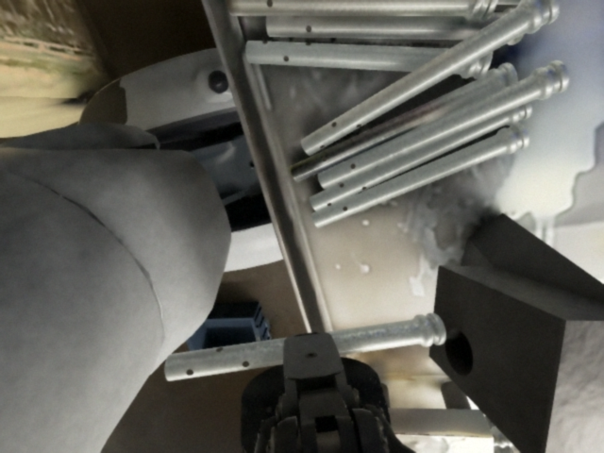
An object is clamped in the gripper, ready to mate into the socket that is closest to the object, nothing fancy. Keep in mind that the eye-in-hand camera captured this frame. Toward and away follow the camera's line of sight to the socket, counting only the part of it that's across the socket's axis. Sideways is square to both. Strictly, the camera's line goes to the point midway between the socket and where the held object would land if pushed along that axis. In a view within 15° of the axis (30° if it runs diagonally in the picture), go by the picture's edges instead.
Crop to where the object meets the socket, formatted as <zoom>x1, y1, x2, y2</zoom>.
<zoom>330, 230, 530, 430</zoom>
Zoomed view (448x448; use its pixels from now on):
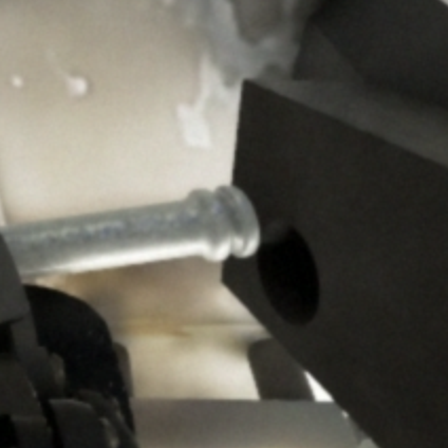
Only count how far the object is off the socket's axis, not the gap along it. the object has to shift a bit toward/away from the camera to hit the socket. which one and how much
toward, 3 mm
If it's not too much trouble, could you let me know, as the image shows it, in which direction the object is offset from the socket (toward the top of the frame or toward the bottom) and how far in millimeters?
Toward the top of the frame, 10 mm
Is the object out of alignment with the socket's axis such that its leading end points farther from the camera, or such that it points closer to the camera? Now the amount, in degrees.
closer, 5°
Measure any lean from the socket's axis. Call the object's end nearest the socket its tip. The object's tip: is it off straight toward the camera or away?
Toward, by 5°.
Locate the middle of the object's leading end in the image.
(241, 219)
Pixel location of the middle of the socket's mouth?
(286, 271)
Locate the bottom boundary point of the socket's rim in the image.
(295, 325)
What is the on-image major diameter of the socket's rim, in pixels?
108 px
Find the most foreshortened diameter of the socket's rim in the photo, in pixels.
57 px
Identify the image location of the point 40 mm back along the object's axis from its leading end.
(61, 245)
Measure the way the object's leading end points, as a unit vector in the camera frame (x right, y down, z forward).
[0.99, -0.12, 0.07]
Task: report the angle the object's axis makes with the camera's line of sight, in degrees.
64°
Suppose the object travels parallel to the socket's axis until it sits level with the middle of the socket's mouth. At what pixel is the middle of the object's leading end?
(269, 219)
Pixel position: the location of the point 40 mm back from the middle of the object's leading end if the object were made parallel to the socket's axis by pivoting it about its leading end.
(61, 217)
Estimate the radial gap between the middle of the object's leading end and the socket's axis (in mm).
11 mm
